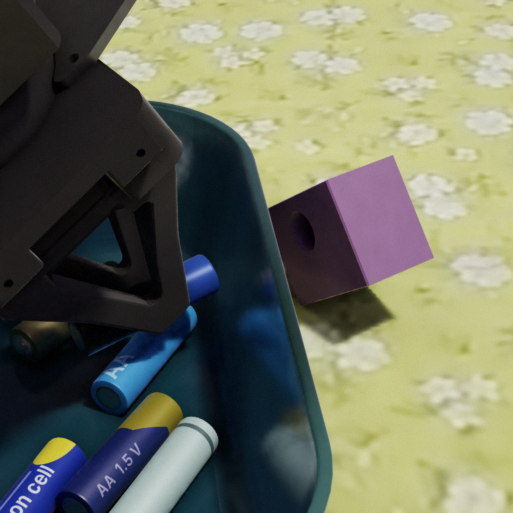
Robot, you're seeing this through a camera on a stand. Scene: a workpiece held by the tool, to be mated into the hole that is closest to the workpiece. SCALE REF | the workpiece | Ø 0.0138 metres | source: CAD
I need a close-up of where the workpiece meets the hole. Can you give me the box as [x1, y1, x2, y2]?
[180, 170, 390, 380]
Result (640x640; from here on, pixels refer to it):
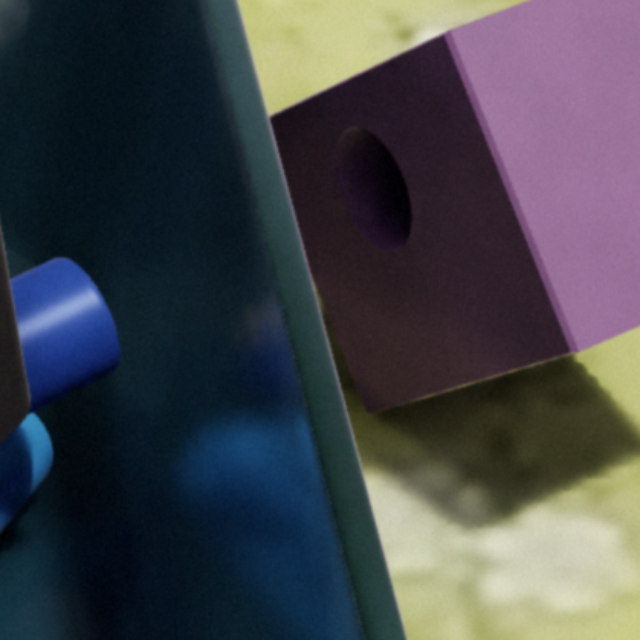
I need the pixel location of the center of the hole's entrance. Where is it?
(372, 189)
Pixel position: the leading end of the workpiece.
(99, 307)
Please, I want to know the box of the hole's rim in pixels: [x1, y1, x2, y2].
[334, 126, 411, 250]
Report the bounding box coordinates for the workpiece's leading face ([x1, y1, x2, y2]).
[67, 254, 131, 360]
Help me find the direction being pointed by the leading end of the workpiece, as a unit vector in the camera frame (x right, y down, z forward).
[0.83, -0.41, 0.39]
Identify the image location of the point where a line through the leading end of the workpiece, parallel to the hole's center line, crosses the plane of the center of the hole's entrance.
(398, 189)
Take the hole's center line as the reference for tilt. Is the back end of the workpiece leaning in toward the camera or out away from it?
away
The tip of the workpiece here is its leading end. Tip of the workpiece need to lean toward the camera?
No
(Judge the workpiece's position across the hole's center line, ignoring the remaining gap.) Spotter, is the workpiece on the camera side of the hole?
Yes
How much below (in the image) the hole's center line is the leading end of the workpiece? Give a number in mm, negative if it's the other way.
1.1
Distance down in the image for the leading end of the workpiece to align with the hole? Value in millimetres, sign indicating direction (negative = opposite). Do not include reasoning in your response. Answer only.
-1.1
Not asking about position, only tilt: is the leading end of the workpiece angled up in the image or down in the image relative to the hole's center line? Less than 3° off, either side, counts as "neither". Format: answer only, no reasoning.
Up
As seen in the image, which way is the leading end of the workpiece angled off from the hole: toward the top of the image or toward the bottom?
top
